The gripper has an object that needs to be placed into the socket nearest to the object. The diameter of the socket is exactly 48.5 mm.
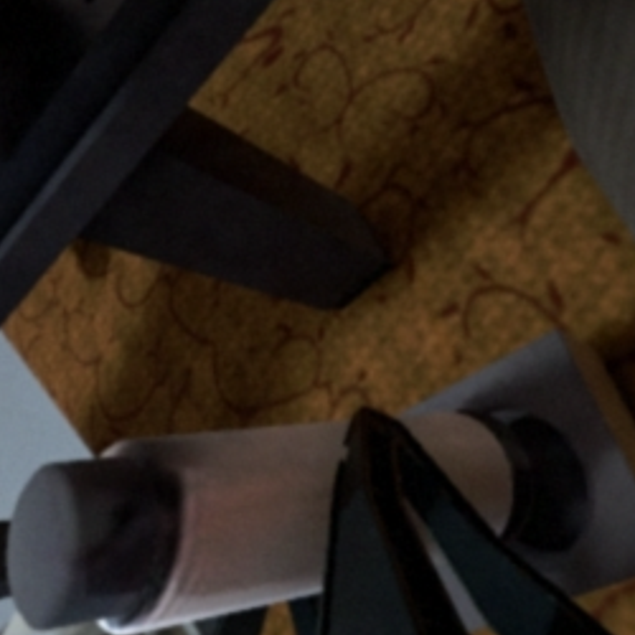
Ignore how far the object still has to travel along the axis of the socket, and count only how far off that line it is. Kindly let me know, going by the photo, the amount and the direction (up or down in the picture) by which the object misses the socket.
Up, 4.6 mm
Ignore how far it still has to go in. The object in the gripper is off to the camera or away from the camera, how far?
Away from the camera, 13.6 mm.
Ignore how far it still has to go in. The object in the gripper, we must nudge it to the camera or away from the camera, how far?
To the camera, 13.6 mm.
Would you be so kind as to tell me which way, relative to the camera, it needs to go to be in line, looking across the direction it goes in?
Toward the camera
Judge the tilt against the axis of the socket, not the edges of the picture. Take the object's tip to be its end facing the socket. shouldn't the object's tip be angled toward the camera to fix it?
no
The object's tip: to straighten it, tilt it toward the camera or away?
Away, by 4°.
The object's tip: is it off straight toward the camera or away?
Toward, by 4°.
